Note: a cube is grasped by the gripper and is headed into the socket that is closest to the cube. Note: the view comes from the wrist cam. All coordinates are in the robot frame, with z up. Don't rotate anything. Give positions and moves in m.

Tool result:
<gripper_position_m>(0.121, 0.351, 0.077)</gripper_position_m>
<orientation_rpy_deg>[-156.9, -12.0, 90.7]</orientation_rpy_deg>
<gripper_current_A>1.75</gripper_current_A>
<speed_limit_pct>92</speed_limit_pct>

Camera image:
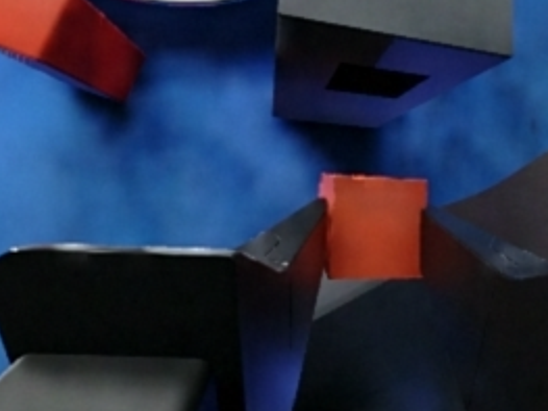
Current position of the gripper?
(0.121, 0.351, 0.077)
